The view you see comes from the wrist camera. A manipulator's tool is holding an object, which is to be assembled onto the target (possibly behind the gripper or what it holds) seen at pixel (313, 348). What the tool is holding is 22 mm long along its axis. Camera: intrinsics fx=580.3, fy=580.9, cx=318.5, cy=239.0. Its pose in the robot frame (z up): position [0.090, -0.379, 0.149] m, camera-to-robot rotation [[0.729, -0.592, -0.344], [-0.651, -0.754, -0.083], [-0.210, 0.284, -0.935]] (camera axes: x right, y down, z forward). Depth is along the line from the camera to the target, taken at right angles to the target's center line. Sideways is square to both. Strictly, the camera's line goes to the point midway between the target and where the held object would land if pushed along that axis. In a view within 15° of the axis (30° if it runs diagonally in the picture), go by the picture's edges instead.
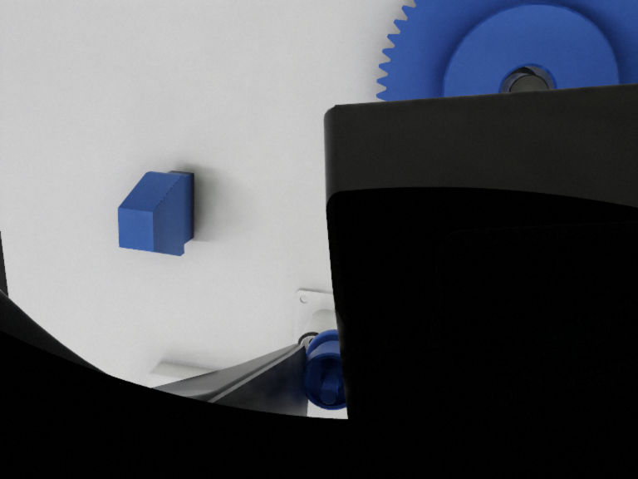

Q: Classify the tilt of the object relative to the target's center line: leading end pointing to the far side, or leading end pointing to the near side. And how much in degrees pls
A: 9.1 degrees to the far side
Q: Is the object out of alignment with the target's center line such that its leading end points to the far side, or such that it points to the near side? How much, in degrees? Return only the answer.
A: 9.1 degrees to the far side
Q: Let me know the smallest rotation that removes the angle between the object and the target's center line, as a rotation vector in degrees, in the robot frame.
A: [1, -10, 0]
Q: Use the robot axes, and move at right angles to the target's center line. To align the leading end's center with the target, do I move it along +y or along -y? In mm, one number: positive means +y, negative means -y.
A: 5
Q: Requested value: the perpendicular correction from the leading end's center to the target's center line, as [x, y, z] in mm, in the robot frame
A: [-3.6, 4.8, 0.0]
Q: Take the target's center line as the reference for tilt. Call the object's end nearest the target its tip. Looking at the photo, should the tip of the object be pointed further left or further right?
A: It should be pointed further right.
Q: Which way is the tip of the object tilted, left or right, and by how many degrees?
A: Left, 3.6 degrees
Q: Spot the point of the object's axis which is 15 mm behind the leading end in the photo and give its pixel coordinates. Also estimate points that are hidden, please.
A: (331, 382)
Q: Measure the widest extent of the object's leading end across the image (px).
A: 60
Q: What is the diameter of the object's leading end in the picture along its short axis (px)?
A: 56
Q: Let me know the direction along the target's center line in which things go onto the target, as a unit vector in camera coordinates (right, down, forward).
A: [0.21, -0.28, 0.94]
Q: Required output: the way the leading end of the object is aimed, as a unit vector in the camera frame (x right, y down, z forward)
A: [0.10, -0.17, 0.98]
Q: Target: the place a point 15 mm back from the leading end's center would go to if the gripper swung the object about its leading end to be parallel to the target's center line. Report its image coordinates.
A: (323, 389)
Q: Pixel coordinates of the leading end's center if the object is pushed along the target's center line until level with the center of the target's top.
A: (336, 354)
